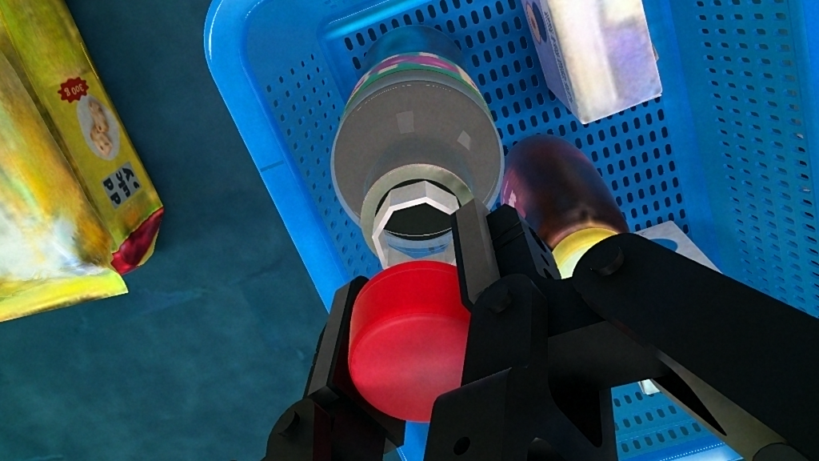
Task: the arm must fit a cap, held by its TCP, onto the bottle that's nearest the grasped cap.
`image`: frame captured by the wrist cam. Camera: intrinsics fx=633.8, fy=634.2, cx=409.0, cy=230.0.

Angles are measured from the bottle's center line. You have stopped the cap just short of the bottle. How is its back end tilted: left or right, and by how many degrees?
Left, 2.2°
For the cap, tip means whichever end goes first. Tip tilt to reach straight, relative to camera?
6.4° away from the camera.
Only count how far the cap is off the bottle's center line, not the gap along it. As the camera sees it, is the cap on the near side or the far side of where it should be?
the far side
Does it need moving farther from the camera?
No.
